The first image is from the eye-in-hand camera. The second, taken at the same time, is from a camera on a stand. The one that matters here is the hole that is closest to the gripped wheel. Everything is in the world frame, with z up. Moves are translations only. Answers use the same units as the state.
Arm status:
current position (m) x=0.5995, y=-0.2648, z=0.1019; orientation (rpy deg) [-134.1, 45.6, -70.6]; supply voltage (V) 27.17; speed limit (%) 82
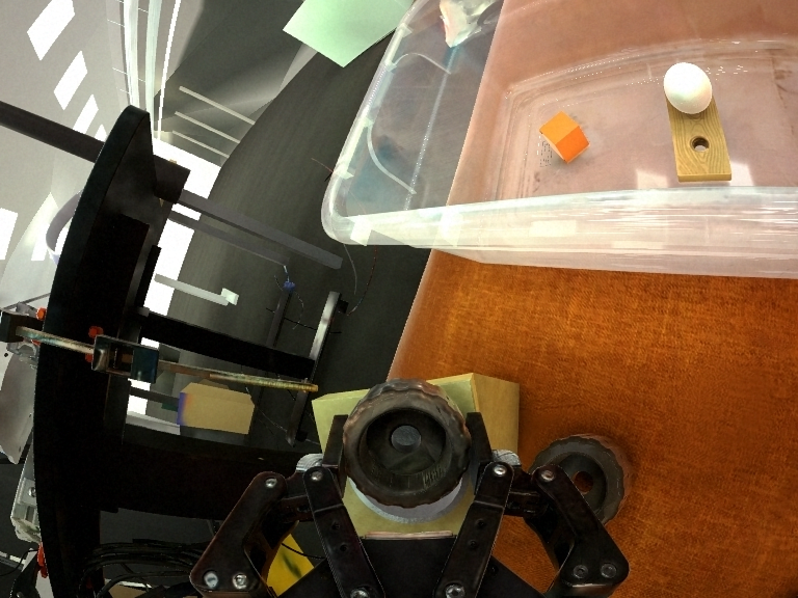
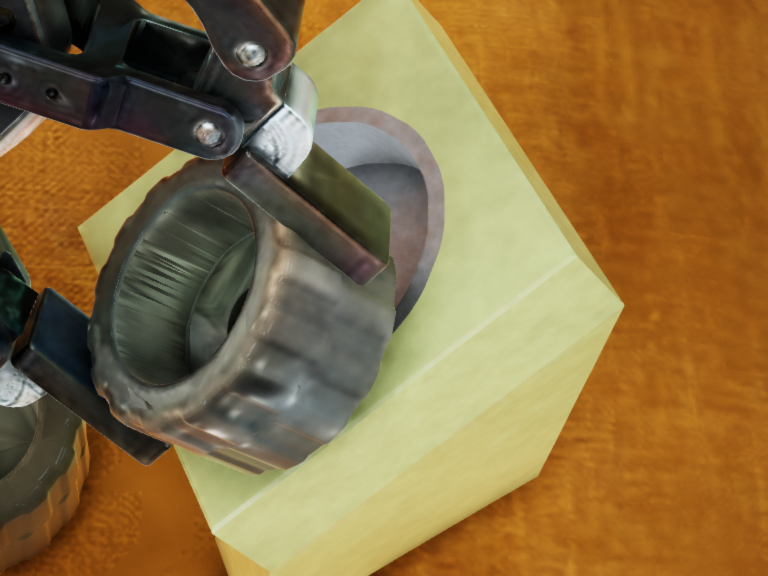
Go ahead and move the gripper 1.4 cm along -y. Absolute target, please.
x=0.5995, y=-0.2788, z=0.1019
